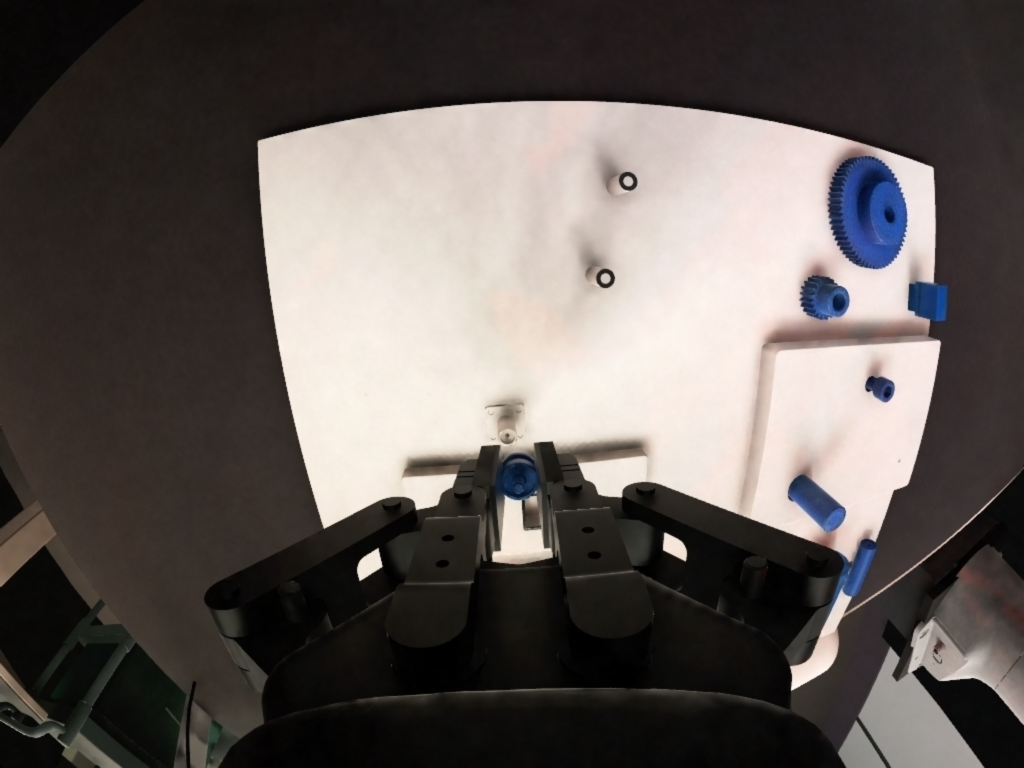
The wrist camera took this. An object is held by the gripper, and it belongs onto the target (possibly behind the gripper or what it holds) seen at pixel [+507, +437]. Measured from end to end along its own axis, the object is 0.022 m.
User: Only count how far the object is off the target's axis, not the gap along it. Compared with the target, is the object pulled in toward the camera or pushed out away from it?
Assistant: Pushed out
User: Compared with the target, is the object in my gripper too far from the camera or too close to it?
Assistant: It's too far from the camera.
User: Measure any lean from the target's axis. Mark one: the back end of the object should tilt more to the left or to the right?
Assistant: right
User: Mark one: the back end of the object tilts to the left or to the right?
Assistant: left
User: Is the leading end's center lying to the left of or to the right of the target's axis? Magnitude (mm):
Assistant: 3 mm right
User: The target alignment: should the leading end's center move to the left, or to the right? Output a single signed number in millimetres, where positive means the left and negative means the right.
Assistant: 3
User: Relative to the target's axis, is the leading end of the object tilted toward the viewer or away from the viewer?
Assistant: Away
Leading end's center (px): (519, 469)
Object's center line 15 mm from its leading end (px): (519, 481)
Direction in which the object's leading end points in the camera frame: [0.01, -0.08, 1.00]
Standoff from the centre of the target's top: 24 mm
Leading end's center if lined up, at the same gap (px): (511, 465)
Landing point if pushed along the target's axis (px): (514, 442)
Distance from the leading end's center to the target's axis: 4 mm
